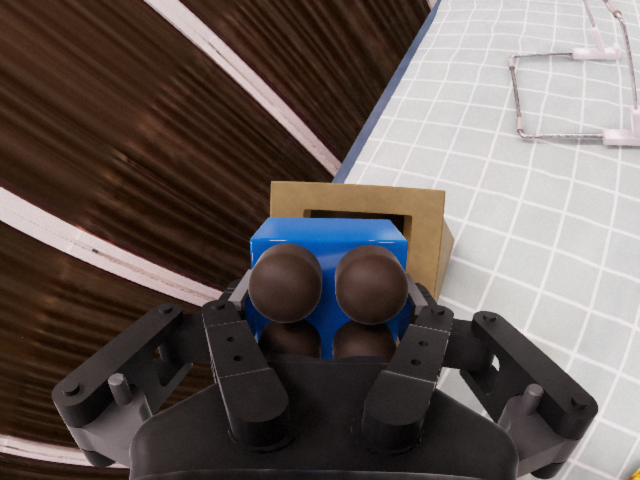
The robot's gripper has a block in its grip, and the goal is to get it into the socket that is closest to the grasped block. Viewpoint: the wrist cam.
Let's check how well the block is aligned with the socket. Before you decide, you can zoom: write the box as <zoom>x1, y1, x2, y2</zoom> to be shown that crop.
<zoom>230, 90, 520, 380</zoom>
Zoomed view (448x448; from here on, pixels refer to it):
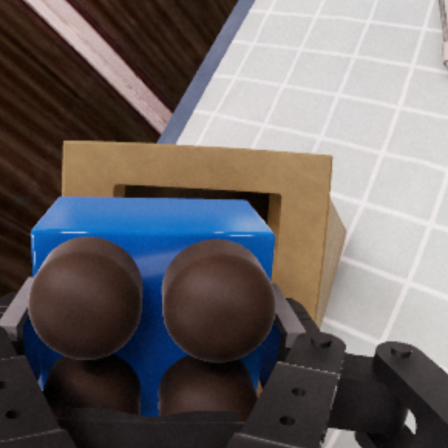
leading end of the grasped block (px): x=151, y=287
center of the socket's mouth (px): x=192, y=271
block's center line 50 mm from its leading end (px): x=150, y=365
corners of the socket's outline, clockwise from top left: x=113, y=183, x=282, y=193, x=265, y=352, x=108, y=341
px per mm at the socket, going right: 2.6
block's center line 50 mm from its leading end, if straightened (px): x=132, y=345
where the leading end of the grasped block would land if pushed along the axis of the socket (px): x=156, y=270
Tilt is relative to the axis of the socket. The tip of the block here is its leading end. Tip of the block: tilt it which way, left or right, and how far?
5° to the right
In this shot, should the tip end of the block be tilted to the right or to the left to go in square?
It should be tilted to the right.
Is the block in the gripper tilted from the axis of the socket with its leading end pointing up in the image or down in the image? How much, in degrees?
up, 6°
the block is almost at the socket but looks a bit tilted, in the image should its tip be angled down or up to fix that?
its tip should be angled down.
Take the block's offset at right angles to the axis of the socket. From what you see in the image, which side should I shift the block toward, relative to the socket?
The right
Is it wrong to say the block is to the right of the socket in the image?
Yes
